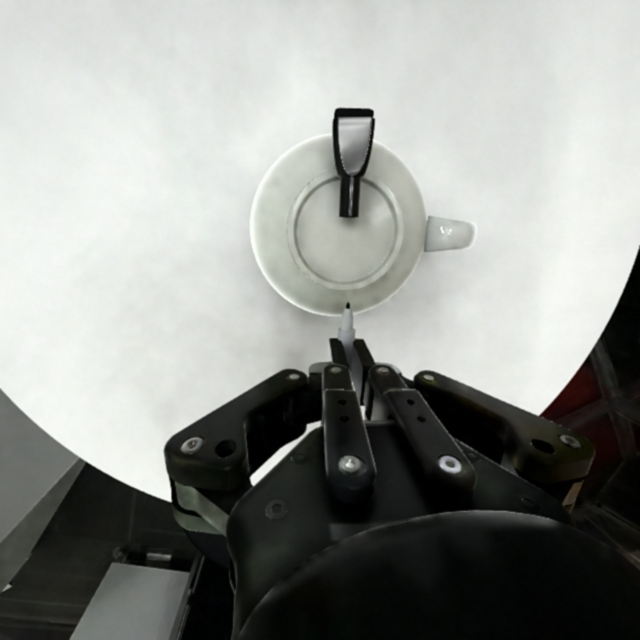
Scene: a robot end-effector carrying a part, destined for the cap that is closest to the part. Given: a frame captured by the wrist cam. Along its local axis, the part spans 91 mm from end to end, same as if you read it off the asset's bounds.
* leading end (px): (348, 301)
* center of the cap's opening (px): (348, 217)
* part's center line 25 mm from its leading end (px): (345, 344)
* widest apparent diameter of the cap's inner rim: 15 px
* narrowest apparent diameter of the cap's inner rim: 1 px
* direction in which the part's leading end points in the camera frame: [0.03, -0.97, -0.23]
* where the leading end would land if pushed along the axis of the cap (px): (352, 217)
